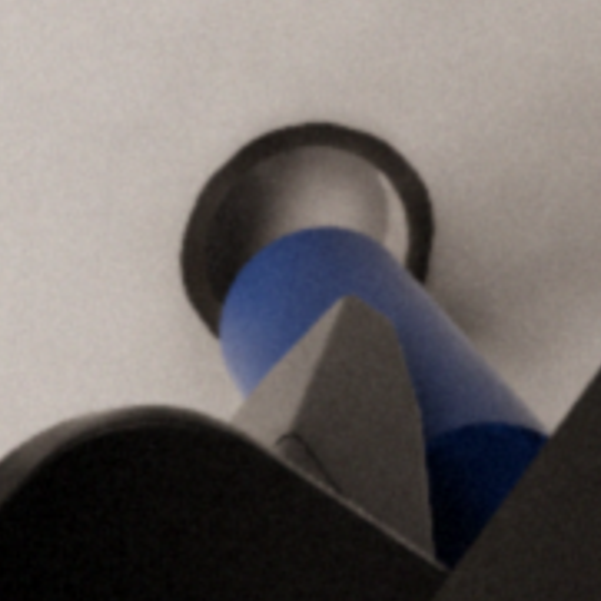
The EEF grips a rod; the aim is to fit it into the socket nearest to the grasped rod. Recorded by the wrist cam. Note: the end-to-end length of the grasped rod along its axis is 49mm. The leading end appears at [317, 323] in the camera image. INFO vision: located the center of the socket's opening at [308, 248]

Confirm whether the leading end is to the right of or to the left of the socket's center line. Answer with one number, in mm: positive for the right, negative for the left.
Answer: -0.7
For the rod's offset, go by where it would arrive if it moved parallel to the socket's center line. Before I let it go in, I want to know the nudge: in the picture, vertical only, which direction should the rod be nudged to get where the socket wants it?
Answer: Up
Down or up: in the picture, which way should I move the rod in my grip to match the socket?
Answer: up
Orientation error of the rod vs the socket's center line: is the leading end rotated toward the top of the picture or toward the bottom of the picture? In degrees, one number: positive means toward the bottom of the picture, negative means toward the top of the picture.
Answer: 0
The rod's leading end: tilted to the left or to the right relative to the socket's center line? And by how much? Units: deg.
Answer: 0°
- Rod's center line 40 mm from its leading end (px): [446, 497]
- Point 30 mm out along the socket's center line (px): [397, 360]
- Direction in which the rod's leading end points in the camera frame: [-0.31, -0.09, 0.95]
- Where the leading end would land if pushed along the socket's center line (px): [300, 299]
